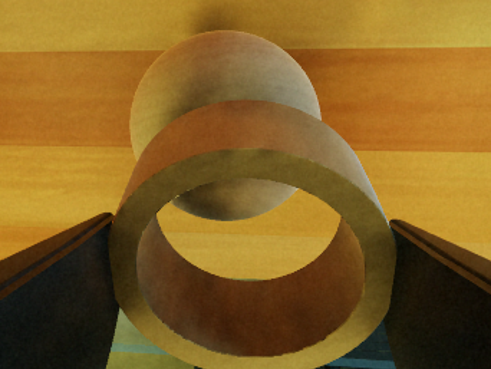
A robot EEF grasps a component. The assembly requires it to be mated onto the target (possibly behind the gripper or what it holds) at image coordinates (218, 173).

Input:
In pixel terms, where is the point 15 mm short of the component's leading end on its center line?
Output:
[247, 273]
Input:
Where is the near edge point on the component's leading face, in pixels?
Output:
[254, 99]
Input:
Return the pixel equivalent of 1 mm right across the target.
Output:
5.6
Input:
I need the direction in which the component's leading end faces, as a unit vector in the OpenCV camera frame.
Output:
[0.09, -0.36, 0.93]
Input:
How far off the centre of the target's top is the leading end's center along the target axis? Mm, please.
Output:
3.5 mm
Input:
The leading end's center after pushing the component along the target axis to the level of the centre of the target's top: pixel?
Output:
[246, 196]
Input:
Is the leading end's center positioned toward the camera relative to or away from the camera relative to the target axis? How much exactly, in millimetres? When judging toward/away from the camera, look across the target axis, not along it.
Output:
away, 4.3 mm
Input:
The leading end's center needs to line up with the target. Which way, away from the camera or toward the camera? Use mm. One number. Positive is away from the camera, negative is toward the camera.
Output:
-4.3
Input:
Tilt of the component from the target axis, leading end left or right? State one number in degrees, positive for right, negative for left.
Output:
-1
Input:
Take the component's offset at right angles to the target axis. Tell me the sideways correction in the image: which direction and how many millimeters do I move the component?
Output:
Left, 5.2 mm
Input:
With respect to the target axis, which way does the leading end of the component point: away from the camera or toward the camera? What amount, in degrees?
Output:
0°
